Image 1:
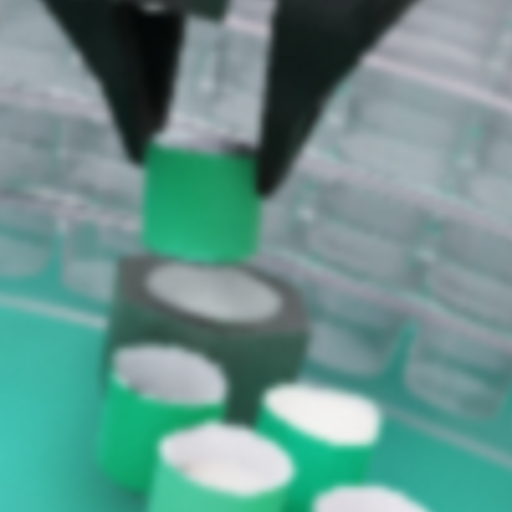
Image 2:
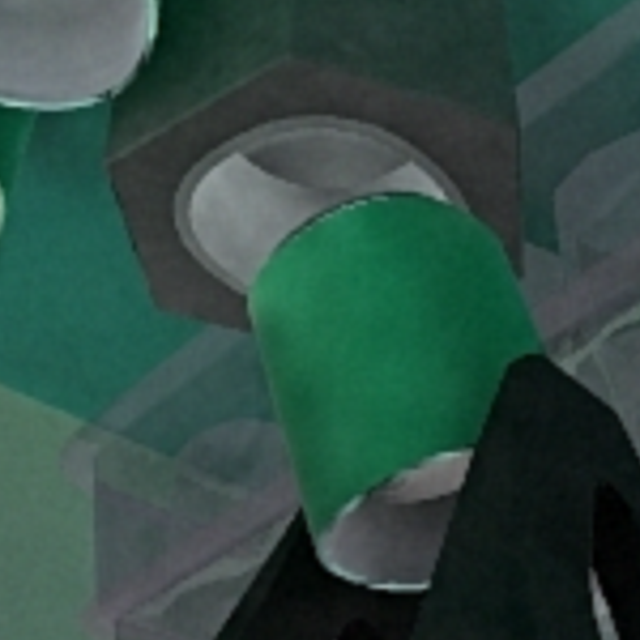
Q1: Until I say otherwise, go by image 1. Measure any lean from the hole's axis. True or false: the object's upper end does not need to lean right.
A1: false
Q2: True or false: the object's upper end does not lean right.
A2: true
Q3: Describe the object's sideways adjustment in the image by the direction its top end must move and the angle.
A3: Right, 5°
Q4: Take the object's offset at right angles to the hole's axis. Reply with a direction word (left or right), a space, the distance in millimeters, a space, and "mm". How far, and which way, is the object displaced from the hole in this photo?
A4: left 6 mm
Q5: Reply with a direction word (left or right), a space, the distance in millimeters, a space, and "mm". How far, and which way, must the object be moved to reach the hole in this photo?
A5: right 6 mm
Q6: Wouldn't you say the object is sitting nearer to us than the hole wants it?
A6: No
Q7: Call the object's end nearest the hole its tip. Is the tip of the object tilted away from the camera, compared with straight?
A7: No
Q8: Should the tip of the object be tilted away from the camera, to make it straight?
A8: Yes
